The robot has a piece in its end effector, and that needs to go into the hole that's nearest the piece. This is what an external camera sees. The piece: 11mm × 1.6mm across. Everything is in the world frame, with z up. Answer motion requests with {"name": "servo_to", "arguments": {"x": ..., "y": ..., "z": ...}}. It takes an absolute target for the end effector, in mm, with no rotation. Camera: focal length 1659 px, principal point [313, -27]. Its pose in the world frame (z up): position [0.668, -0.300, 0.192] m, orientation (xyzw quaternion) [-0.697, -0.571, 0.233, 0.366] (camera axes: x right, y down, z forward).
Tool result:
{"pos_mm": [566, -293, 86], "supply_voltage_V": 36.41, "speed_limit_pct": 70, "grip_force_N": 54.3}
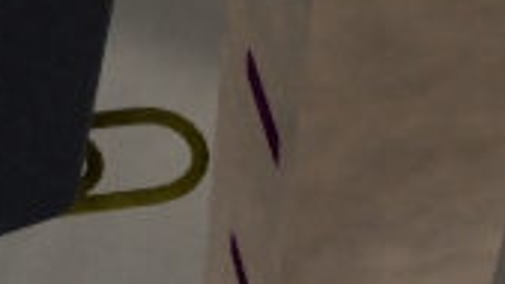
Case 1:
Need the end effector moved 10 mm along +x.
{"name": "servo_to", "arguments": {"x": 576, "y": -293, "z": 86}}
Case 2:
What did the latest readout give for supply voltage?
36.41 V
